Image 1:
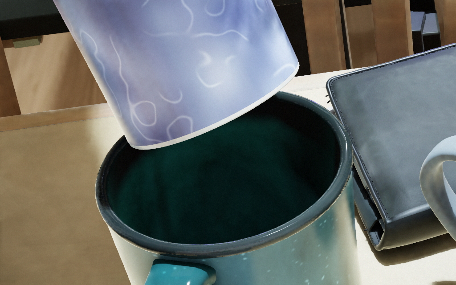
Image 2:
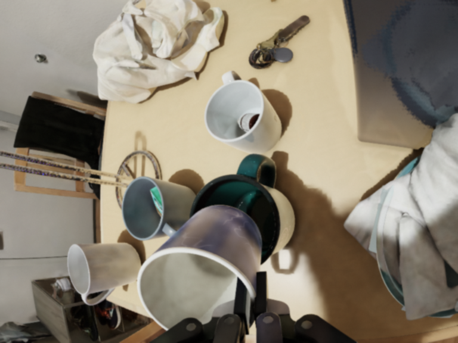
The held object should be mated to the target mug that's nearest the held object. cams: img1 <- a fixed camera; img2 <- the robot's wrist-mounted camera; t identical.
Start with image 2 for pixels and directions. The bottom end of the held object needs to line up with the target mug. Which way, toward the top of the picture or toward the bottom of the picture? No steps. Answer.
Up
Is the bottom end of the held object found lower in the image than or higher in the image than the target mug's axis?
Lower
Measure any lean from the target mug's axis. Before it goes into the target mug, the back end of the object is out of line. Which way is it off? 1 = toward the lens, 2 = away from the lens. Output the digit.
1
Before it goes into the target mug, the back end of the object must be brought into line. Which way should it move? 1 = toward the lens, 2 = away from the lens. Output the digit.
2
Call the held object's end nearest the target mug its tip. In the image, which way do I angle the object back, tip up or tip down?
Tip down
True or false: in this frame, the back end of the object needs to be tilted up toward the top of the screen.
True
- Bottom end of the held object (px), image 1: (214, 103)
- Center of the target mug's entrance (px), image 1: (221, 162)
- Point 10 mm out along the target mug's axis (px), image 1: (216, 143)
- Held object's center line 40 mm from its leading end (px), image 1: (170, 14)
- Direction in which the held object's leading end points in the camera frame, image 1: [0.42, 0.87, 0.26]
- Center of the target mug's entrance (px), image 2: (229, 224)
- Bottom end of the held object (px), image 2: (222, 242)
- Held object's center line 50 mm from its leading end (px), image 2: (209, 269)
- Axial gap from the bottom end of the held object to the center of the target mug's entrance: 17.3 mm
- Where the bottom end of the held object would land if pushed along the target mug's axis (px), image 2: (230, 240)
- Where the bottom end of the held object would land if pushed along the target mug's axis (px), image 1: (222, 138)
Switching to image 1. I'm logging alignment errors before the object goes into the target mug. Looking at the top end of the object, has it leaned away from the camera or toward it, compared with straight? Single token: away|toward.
away
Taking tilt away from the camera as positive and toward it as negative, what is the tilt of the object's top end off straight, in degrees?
+21°
